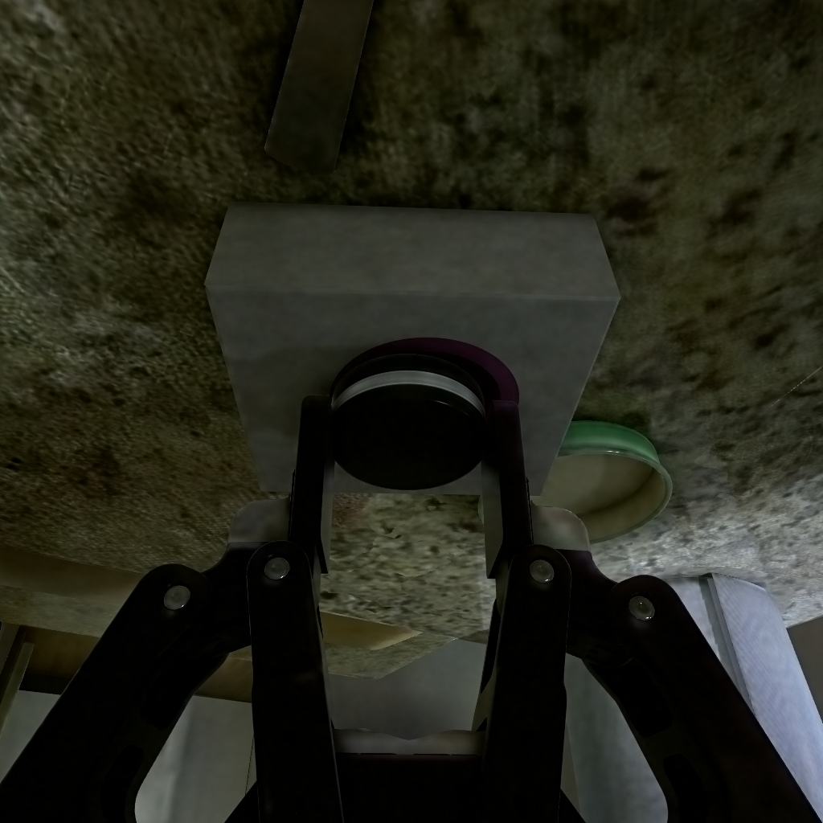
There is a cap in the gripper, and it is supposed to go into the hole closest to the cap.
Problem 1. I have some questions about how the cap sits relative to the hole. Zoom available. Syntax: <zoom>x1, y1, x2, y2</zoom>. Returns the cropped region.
<zoom>260, 230, 610, 580</zoom>
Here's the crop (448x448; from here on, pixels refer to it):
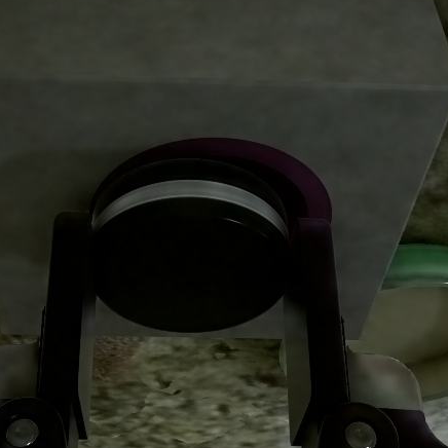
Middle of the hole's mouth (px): (210, 224)
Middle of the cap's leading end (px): (189, 225)
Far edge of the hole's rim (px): (210, 281)
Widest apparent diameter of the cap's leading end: 194 px
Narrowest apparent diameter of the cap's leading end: 125 px
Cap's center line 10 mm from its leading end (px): (189, 263)
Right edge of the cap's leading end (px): (286, 224)
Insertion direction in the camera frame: [-0.01, -0.78, 0.63]
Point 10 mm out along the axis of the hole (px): (211, 262)
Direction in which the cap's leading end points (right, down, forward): [0.00, -0.77, 0.64]
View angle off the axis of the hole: 51°
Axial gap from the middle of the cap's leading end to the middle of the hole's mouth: 2 mm
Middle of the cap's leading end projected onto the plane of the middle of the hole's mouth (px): (189, 216)
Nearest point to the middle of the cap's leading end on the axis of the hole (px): (210, 233)
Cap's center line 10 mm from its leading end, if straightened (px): (190, 264)
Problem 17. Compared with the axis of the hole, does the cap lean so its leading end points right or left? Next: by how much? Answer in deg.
Right, 1°
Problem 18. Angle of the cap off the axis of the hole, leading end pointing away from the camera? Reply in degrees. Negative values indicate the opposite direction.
1
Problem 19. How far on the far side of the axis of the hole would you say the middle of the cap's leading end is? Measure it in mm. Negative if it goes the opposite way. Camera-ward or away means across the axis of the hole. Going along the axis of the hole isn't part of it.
-3
